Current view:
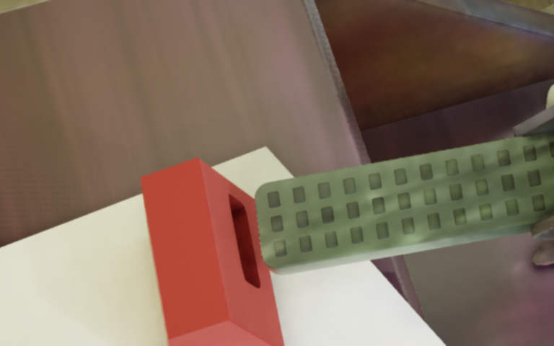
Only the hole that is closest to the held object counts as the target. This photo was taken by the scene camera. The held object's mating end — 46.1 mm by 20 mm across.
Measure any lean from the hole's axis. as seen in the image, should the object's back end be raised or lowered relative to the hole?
it should be raised.
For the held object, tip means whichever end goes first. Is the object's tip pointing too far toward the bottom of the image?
No
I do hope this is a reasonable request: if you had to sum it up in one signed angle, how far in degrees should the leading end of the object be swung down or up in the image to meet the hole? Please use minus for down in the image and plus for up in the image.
-8.5°
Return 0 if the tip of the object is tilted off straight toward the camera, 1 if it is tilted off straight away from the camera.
0
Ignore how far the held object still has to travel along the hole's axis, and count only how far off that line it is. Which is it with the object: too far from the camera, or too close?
Too close to the camera, 6.1 mm.
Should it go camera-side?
No.
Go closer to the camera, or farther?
Farther.
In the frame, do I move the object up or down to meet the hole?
down
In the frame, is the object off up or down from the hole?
up
